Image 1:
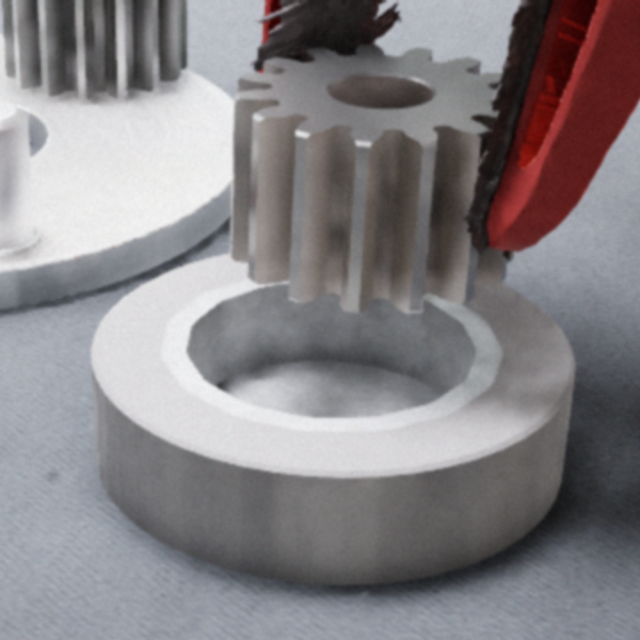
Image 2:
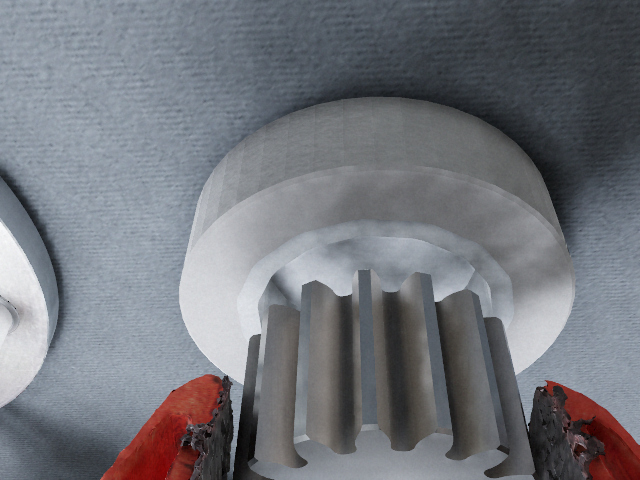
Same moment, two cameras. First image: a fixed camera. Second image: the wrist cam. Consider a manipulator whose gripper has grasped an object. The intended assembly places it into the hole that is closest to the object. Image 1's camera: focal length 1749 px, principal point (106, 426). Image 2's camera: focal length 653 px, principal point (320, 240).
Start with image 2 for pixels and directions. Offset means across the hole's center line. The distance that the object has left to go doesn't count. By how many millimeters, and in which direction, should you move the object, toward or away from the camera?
7.5 mm away from the camera

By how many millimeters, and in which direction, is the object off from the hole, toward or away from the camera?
7.5 mm toward the camera

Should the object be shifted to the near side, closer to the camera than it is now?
No
